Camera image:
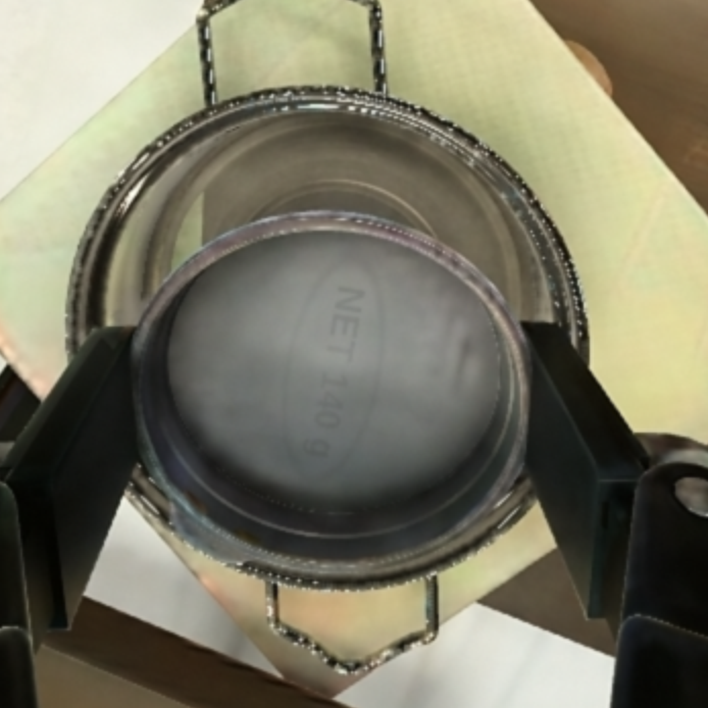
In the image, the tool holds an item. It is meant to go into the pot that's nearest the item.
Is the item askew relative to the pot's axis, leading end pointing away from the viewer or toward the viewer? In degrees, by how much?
Toward, 7°
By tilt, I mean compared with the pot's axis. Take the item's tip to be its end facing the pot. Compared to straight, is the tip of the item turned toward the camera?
Yes
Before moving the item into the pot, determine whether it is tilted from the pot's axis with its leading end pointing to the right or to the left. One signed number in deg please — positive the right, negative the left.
-6
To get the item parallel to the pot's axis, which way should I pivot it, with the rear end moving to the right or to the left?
Left
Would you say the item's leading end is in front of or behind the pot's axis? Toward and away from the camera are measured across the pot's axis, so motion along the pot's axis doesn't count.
In front
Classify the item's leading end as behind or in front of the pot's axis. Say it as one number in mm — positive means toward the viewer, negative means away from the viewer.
1
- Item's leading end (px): (332, 374)
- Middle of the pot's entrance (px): (316, 348)
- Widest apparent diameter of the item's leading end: 339 px
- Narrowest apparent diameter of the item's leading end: 295 px
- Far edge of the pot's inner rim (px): (249, 568)
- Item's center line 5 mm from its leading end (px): (330, 392)
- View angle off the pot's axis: 26°
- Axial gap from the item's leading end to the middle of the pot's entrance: 10 mm
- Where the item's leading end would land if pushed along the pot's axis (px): (339, 349)
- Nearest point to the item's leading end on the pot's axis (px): (307, 374)
